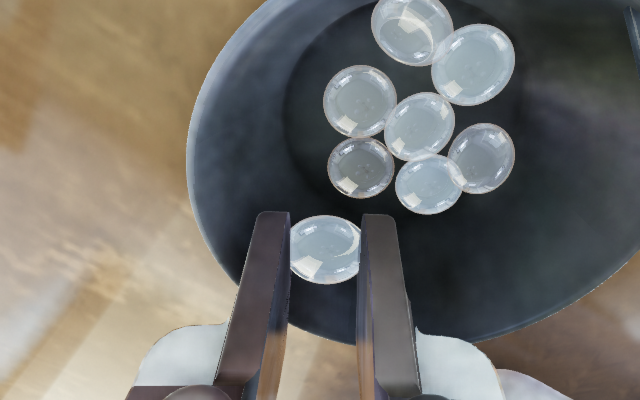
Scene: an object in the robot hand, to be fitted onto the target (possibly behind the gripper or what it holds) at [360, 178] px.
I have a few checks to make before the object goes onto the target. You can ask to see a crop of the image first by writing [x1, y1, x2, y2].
[220, 100, 430, 310]
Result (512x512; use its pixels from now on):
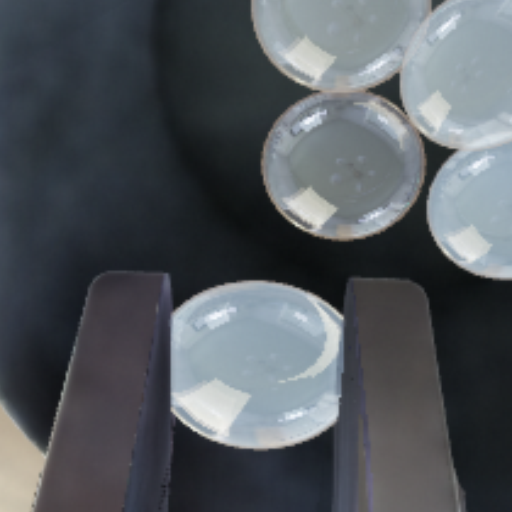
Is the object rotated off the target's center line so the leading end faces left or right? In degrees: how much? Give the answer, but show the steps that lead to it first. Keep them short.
Leading end at (258, 339)
10 mm back along its center line: (254, 423)
If it were straight, that would be at (249, 412)
The difference has a component of 6.1 px right
At about 11.57 px/mm, that's 6.1 / 11.57 = 0.5 mm
Its back end leans asin(0.5 / 10) = 3° that way, so its leading end points left
Answer: 3° left
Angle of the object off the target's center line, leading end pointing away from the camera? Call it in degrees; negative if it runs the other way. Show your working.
Leading end at (258, 339)
10 mm back along its center line: (254, 423)
If it were straight, that would be at (249, 412)
The difference has a component of 12.2 px away from the camera
At about 8.56 px/mm, that's 12.2 / 8.56 = 1.4 mm
Its back end leans asin(1.4 / 10) = 8° that way, so its leading end points towards the camera
Answer: -8
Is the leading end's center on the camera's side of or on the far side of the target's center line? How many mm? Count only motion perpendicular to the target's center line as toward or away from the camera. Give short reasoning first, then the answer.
Leading end at (258, 339), target at (342, 190)
Gap along the axis ≈ 24.1 mm
Pushed straight on, it lands at (276, 209)
Its miss has a component of 24.2 px away from the camera
Scale that way ≈ 7.57 px/mm
Offset = 24.2 / 7.57 = 3.2 mm
Answer: 3.2 mm to the far side
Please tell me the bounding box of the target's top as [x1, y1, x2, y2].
[292, 145, 393, 232]
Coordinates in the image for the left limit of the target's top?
(291, 186)
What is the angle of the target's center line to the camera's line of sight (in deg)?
30
